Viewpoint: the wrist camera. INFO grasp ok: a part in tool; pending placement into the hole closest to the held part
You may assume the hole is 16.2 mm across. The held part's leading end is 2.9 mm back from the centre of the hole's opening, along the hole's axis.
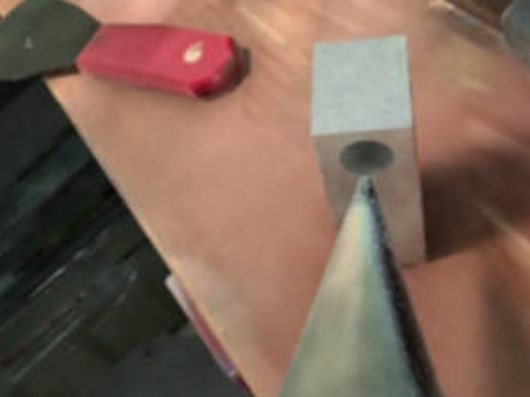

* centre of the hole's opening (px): (366, 158)
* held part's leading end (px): (365, 177)
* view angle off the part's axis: 40 degrees
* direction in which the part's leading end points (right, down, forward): [0.04, -0.63, 0.78]
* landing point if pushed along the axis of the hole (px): (365, 169)

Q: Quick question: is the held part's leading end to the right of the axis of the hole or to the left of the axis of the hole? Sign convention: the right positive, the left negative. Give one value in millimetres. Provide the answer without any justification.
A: 0

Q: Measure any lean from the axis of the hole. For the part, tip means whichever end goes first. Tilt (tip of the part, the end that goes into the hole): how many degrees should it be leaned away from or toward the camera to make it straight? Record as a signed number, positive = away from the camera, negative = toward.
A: -12°

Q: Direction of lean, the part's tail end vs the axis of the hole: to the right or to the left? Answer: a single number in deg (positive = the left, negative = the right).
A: 1

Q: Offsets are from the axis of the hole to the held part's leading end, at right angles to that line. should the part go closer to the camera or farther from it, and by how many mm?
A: closer to the camera, 5 mm
